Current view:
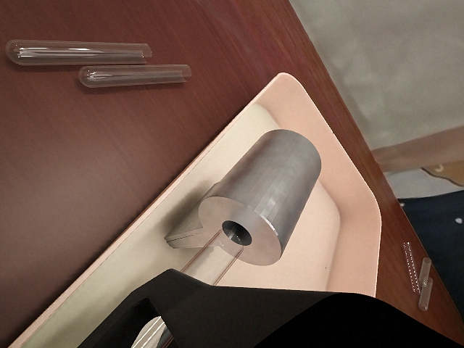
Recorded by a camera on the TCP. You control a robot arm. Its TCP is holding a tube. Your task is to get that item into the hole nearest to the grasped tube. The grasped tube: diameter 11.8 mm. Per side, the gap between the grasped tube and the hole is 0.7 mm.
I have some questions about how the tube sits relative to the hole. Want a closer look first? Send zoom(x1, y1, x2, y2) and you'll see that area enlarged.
zoom(180, 210, 280, 310)
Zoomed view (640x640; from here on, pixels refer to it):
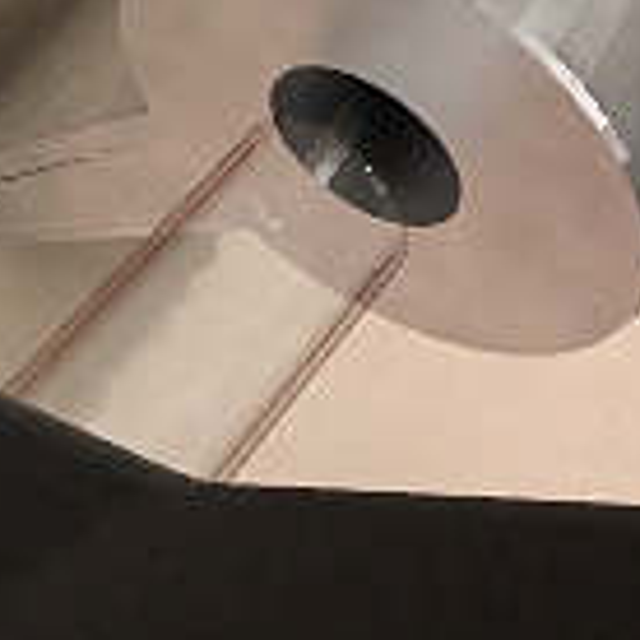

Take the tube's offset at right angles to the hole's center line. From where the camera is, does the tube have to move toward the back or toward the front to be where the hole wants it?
front

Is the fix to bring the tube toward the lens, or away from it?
Toward the lens, 2 mm.

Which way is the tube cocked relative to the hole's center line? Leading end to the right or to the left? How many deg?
right, 5.9°

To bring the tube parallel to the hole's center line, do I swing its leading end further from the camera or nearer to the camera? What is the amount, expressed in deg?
nearer, 5.3°

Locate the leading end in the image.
(325, 196)

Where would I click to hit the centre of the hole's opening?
(363, 148)

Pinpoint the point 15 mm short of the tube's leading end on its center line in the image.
(165, 380)

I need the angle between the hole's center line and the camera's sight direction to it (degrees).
59.6°

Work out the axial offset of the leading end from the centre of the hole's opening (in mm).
3 mm

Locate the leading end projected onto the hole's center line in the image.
(339, 183)

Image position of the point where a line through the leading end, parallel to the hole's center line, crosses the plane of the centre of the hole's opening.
(348, 162)
